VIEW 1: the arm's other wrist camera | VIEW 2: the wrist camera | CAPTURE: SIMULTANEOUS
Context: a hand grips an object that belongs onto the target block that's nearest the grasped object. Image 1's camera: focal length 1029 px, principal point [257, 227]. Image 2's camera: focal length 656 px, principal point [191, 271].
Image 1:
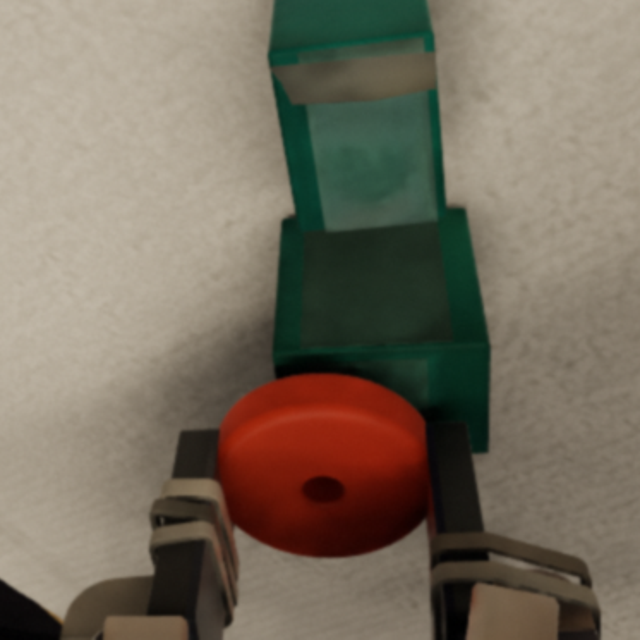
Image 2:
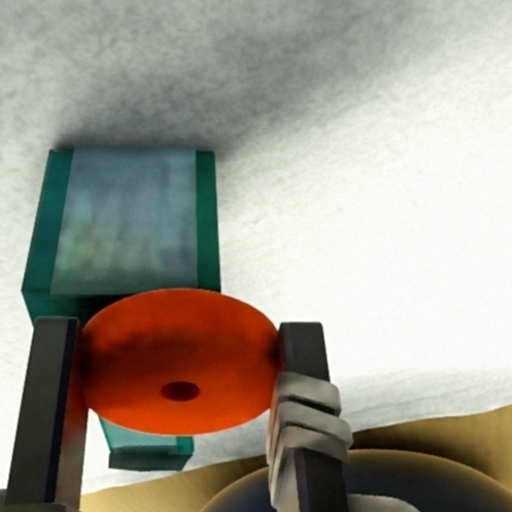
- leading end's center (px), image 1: [324, 447]
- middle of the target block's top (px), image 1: [383, 411]
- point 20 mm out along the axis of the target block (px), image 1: [388, 508]
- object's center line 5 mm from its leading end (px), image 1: [323, 470]
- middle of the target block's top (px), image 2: [126, 336]
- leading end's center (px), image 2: [180, 346]
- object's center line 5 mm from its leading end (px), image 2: [180, 370]
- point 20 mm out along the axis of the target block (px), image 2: [119, 435]
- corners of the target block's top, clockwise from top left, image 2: [20, 294], [220, 292], [216, 372], [46, 373]
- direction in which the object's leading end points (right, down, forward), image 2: [-0.02, -0.77, 0.64]
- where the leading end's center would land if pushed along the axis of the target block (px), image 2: [180, 325]
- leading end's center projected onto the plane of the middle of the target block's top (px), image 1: [324, 427]

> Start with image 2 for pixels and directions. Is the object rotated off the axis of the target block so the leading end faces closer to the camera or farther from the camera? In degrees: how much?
0°

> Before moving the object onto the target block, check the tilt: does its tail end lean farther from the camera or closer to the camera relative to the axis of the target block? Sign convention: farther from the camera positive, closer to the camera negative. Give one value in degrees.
0

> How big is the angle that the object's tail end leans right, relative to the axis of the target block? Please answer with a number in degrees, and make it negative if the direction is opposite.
1

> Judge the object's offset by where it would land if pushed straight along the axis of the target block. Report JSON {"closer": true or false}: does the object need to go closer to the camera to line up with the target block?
{"closer": false}

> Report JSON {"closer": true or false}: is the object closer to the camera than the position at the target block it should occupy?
{"closer": true}

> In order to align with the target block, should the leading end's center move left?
yes

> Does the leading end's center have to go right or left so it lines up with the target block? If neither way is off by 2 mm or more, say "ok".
left

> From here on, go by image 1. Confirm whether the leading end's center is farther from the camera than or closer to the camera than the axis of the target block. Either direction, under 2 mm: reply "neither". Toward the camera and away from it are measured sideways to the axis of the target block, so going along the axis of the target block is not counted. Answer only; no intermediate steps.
farther

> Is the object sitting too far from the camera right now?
Yes
